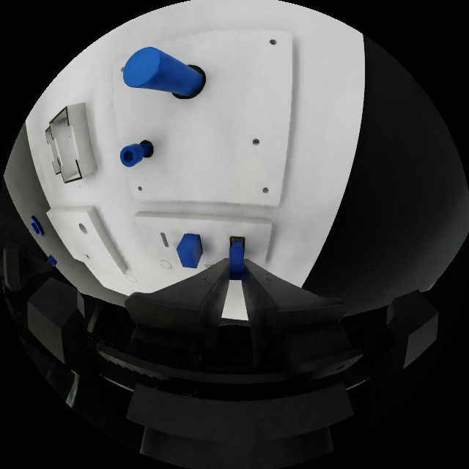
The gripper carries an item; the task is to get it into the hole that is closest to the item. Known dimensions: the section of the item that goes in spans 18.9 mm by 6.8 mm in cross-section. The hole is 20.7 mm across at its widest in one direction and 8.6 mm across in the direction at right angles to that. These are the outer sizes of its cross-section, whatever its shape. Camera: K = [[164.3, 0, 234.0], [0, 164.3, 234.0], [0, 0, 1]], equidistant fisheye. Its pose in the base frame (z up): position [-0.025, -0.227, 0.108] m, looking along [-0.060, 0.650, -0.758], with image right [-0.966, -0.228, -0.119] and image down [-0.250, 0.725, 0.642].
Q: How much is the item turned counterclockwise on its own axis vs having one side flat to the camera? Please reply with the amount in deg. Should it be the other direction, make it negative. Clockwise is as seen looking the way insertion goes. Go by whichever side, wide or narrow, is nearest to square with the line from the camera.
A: 0
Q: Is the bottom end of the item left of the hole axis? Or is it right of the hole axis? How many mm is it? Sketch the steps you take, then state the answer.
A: Leading end at [236, 249], hole at [237, 247]
Gap along the axis ≈ 2.3 mm
Pushed straight in, it lands at [236, 247]
Its miss has a component of 0.5 px left
Scale that way ≈ 1.24 px/mm
Offset = 0.5 / 1.24 = 0.4 mm
So: Left, 0.4 mm
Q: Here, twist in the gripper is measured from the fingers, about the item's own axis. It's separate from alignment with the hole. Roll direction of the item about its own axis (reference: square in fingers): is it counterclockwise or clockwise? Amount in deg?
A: Counterclockwise, 1°
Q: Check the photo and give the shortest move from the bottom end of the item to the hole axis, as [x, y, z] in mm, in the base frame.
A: [-0.4, 0.1, 0.0]
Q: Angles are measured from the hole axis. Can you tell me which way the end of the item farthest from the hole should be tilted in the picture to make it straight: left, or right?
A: Left
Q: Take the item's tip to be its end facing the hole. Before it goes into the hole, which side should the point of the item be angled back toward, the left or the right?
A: It should be angled back toward the right.
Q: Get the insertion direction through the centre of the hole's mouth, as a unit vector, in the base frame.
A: [0.00, 0.00, -1.00]
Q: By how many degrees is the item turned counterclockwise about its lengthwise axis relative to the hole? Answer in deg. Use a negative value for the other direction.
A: 0
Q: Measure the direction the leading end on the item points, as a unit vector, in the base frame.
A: [0.08, 0.07, -0.99]
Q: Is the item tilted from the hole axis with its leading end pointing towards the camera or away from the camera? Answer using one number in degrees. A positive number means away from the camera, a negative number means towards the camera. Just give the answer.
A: 3
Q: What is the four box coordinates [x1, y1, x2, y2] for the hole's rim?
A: [231, 237, 243, 256]
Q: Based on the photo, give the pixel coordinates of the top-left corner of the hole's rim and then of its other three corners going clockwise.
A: [231, 237], [243, 238], [242, 256], [232, 256]
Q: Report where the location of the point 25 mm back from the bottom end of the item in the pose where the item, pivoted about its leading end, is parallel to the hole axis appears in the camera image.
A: [232, 275]
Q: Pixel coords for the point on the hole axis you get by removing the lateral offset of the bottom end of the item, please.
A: [236, 249]
